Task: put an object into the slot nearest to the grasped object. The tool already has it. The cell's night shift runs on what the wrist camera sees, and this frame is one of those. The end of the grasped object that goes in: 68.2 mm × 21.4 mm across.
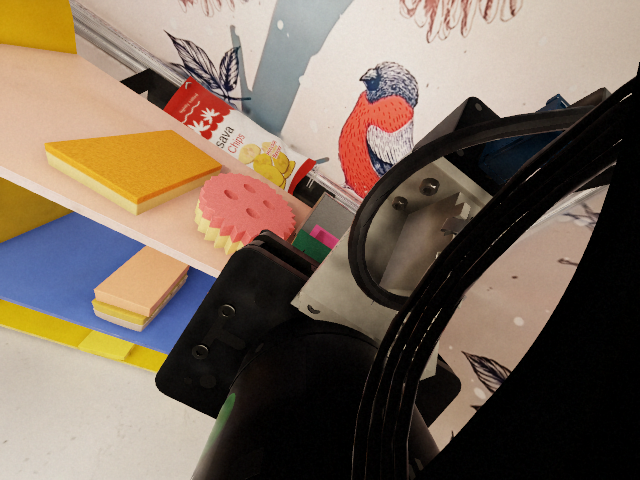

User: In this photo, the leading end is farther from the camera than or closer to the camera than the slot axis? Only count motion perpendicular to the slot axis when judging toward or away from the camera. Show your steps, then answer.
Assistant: Leading end at [319, 250], slot at [338, 252]
Gap along the axis ≈ 1.6 mm
Pushed straight in, it lands at [319, 250]
Its miss has a component of 4.5 px closer to the camera
Scale that way ≈ 0.75 px/mm
Offset = 4.5 / 0.75 = 6.0 mm
Answer: closer

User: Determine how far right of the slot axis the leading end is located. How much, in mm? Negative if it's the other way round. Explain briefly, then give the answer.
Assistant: Leading end at [319, 250], slot at [338, 252]
Gap along the axis ≈ 1.6 mm
Pushed straight in, it lands at [319, 250]
Its miss has a component of 18.0 px left
Scale that way ≈ 0.81 px/mm
Offset = 18.0 / 0.81 = 22.2 mm
Answer: -22.2

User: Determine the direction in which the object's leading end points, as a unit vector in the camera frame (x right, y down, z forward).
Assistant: [0.05, -0.31, 0.95]

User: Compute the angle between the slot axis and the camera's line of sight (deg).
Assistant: 23 degrees
